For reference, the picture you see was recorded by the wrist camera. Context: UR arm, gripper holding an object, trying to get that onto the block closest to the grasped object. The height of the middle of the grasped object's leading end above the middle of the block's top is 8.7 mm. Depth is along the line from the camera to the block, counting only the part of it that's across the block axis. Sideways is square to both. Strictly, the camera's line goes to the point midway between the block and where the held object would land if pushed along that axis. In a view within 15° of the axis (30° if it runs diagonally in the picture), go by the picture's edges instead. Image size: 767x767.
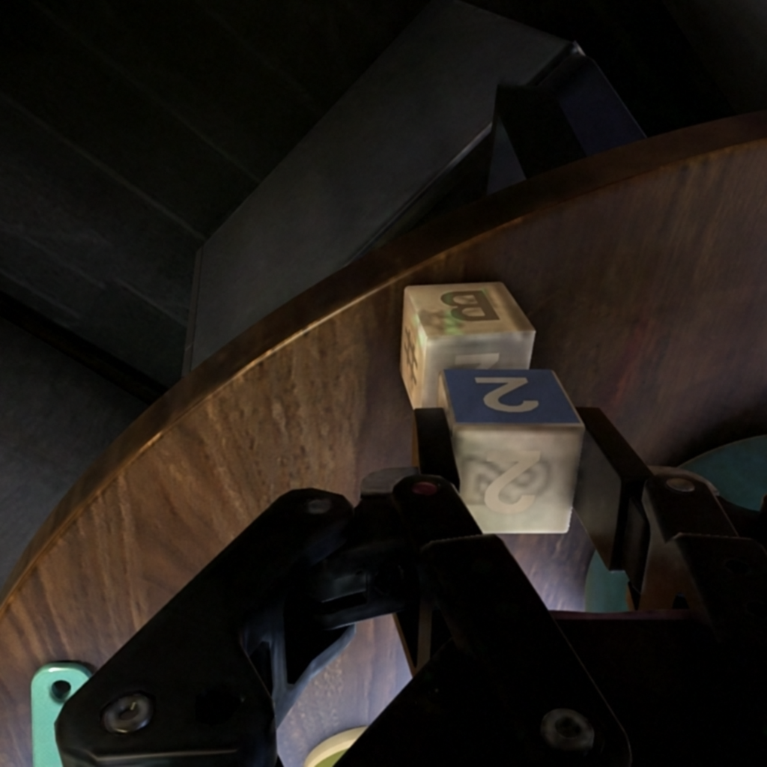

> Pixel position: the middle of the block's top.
(476, 381)
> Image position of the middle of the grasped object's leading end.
(491, 418)
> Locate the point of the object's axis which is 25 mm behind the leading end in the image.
(509, 471)
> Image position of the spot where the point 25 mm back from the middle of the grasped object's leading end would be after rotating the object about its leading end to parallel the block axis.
(522, 482)
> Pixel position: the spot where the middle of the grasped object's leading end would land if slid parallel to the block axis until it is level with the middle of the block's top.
(482, 399)
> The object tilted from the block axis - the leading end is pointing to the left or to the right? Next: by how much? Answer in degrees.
Right, 4°
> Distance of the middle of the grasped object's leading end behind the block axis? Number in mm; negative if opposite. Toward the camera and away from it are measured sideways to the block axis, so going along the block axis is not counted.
6.7
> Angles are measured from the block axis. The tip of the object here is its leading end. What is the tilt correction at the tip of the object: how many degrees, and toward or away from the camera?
11° toward the camera
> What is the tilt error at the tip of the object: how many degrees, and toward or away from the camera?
11° away from the camera
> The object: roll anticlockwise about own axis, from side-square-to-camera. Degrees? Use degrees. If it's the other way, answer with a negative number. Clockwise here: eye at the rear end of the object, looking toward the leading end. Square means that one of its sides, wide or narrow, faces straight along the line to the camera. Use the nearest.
-21
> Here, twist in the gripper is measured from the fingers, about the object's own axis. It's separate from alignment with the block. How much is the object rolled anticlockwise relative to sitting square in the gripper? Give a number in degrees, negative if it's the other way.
0
